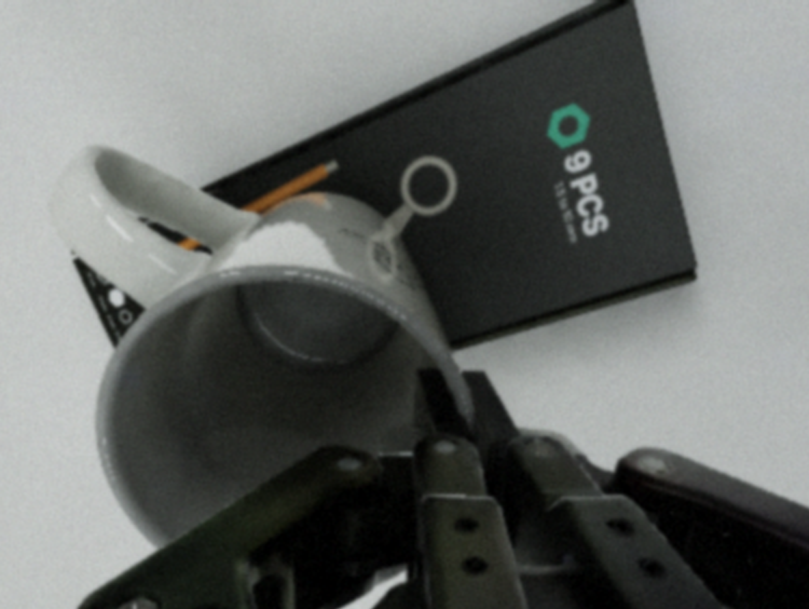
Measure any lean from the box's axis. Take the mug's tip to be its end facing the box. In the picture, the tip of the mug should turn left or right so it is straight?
right
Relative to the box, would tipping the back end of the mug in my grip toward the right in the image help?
No
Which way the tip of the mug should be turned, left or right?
It should be turned to the right.
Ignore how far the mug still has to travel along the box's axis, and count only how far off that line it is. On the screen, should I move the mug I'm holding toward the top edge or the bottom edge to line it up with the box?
top
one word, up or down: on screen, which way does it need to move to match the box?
up
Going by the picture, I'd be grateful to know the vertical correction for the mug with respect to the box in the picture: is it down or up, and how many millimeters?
Up, 5.4 mm
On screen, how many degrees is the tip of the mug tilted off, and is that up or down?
4°, up
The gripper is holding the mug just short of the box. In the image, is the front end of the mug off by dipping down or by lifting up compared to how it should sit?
up
